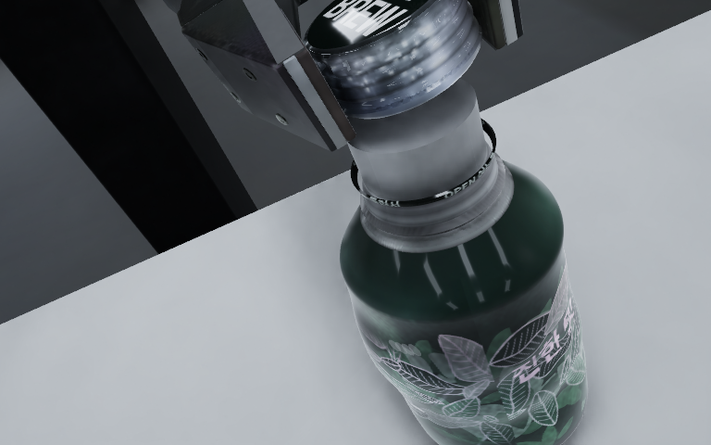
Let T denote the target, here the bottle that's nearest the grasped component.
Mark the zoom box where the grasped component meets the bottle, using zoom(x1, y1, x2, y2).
zoom(260, 0, 520, 260)
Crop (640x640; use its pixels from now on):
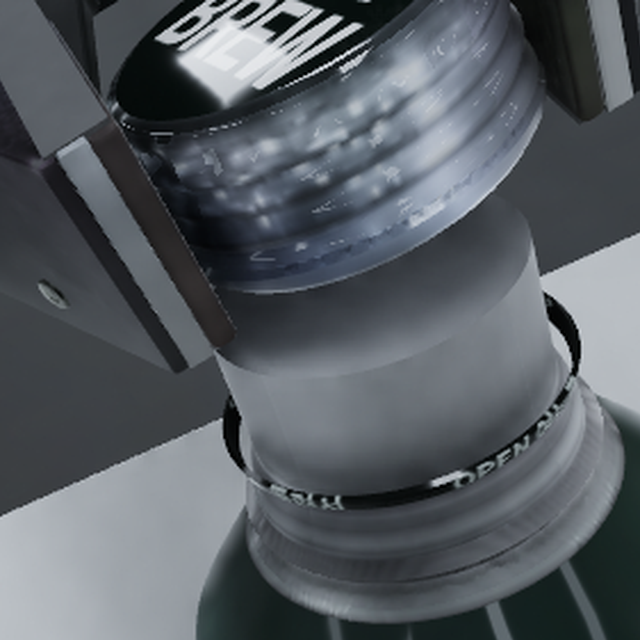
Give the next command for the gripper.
Tilt the grasped component's tail end 8° right, pivoting on its leading end. Move the grasped component 2.3 mm left and 2.7 mm towards the camera. Then push it straight on.
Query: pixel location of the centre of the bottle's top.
(362, 274)
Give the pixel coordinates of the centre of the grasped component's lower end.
(357, 173)
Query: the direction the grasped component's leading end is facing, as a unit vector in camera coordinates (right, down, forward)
[0.44, 0.66, 0.61]
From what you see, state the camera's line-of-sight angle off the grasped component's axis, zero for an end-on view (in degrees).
64°
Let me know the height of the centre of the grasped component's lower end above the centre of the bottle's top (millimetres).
9.2 mm
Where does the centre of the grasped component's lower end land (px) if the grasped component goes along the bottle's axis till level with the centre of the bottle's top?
(380, 254)
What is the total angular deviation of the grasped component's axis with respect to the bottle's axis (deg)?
8°
